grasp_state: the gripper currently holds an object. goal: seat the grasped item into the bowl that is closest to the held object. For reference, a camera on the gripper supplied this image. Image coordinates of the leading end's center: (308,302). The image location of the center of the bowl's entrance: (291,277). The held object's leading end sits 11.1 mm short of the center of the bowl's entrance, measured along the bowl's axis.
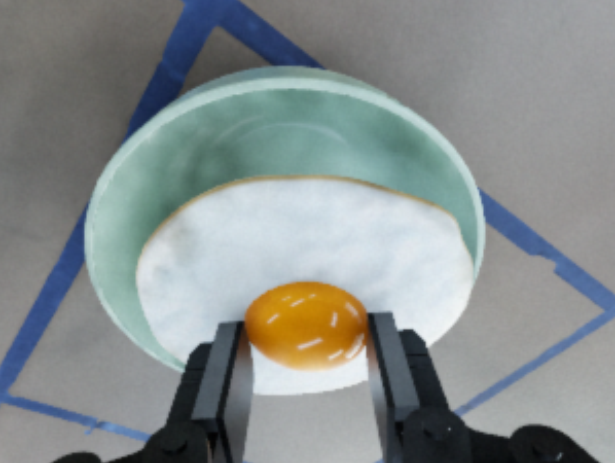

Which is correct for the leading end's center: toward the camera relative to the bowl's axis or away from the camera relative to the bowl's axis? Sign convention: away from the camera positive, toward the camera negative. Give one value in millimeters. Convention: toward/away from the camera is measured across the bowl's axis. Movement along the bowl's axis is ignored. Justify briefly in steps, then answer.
Leading end at (308,302), bowl at (291,277)
Gap along the axis ≈ 11.1 mm
Pushed straight in, it lands at (306,277)
Its miss has a component of 0.9 px away from the camera
Scale that way ≈ 2.45 px/mm
Offset = 0.9 / 2.45 = 0.4 mm
Answer: +0.4

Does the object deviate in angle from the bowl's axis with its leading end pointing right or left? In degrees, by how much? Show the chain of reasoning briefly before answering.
Leading end at (308,302)
10 mm back along its center line: (310,330)
If it were straight, that would be at (311,327)
The difference has a component of 1.0 px left
At about 3.61 px/mm, that's 1.0 / 3.61 = 0.3 mm
Its tail end leans asin(0.3 / 10) = 2° that way, so its leading end points right
Answer: 2° right

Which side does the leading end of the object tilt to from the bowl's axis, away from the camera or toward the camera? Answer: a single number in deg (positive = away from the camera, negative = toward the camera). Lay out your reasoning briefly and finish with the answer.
If it were straight, the object would be seen about 44° from end-on
It's seen about 51° from end-on
Its tail end leans 51 - 44 = 7° away from the camera, so its leading end points toward the camera
Answer: -7

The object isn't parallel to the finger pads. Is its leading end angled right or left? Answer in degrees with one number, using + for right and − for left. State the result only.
-1

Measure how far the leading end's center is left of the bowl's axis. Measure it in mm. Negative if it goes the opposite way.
-4.7
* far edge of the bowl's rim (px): (301,389)
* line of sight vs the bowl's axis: 41°
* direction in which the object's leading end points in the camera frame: [-0.05, -0.74, 0.67]
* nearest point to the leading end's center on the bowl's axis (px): (292,302)
